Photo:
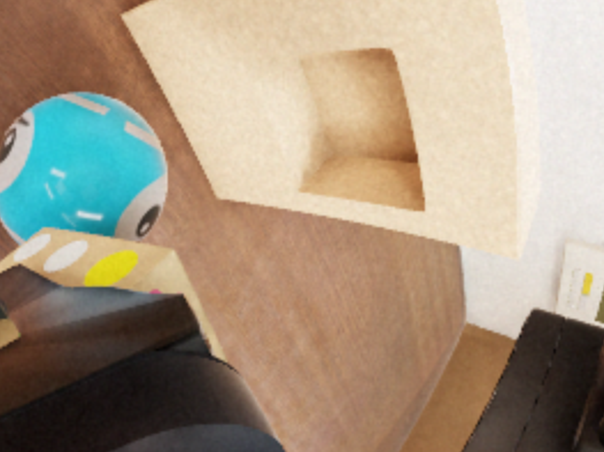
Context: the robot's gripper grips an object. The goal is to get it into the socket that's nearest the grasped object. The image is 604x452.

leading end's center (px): [147, 320]
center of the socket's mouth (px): [337, 132]
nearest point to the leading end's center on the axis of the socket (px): [152, 317]
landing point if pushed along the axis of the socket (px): [329, 139]
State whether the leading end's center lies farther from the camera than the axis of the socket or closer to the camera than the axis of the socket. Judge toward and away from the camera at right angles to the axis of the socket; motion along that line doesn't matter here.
farther
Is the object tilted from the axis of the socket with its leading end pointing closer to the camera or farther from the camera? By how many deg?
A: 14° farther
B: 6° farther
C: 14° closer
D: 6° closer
B
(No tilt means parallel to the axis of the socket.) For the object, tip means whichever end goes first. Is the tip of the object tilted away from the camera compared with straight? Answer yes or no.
yes
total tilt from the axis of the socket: 6°
